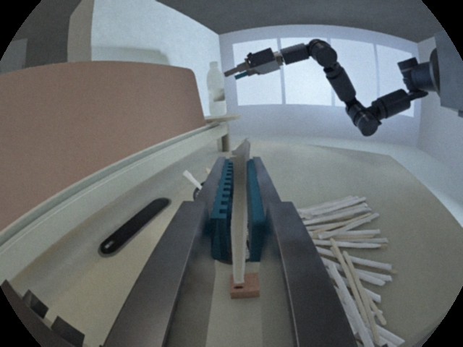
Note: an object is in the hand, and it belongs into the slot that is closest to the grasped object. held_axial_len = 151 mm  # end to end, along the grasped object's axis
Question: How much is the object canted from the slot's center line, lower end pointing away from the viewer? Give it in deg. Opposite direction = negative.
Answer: 10

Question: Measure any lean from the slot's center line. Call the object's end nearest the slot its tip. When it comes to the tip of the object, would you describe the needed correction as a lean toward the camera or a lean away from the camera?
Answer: Toward

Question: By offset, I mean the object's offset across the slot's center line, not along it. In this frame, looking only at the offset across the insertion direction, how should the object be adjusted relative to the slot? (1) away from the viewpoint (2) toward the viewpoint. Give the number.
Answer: 1

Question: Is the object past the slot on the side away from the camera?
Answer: No

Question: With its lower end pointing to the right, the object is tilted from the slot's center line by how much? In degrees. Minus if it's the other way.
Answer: -3
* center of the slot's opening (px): (238, 287)
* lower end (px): (238, 282)
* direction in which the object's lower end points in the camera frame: [0.03, 0.84, 0.54]
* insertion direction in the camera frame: [0.08, 0.92, 0.39]
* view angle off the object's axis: 22°
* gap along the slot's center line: 18.2 mm
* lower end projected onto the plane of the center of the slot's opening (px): (239, 290)
